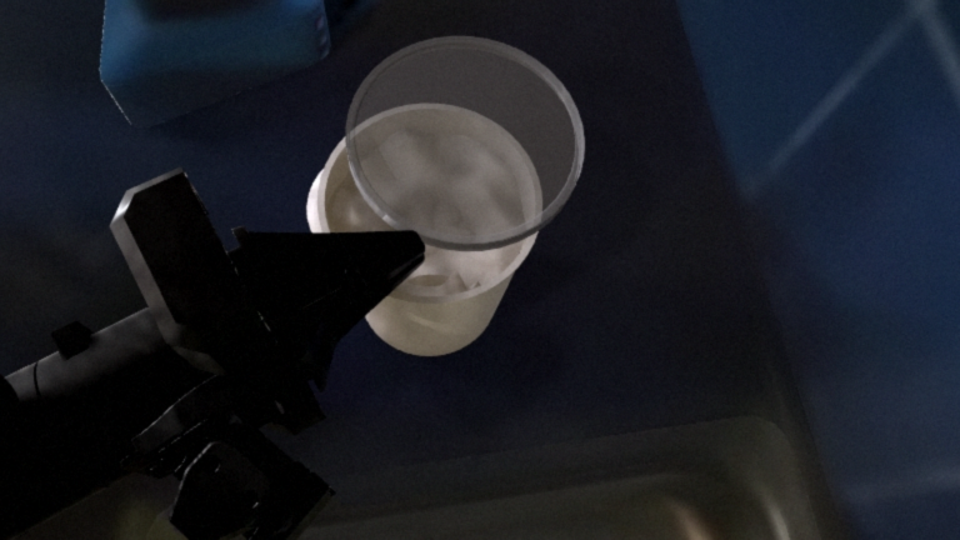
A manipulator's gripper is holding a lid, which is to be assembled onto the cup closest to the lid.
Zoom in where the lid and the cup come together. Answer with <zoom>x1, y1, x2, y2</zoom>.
<zoom>220, 0, 750, 530</zoom>
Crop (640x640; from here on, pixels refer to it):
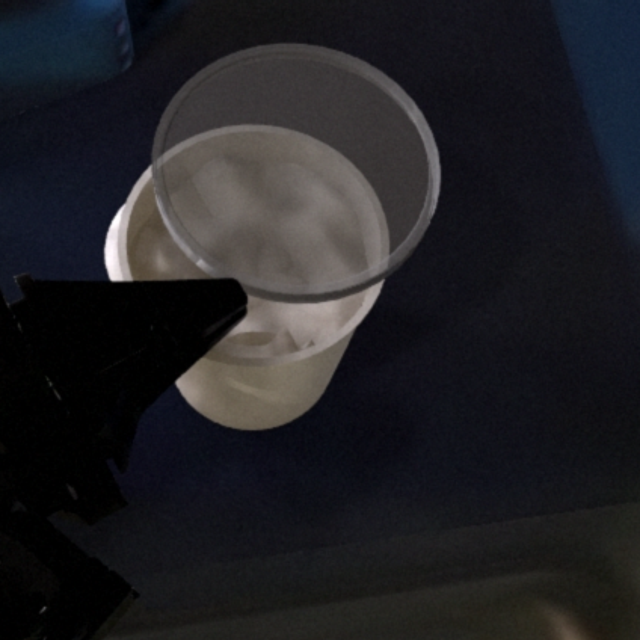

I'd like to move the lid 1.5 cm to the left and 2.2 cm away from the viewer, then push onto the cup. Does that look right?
No. That move goes the wrong way. Shift the lid 1.5 cm to the left and 2.2 cm toward the viewer. Then slide it straight on.

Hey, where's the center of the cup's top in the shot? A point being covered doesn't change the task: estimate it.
(255, 238)

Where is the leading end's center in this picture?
(296, 172)

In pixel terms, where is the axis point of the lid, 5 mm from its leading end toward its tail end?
(297, 166)

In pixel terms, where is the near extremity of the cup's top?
(245, 367)

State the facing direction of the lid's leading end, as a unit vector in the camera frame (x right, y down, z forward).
[-0.09, 0.36, 0.93]

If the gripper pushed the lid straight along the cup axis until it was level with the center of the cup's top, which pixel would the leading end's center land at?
(294, 193)

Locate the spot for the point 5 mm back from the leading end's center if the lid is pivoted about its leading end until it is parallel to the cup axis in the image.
(297, 166)
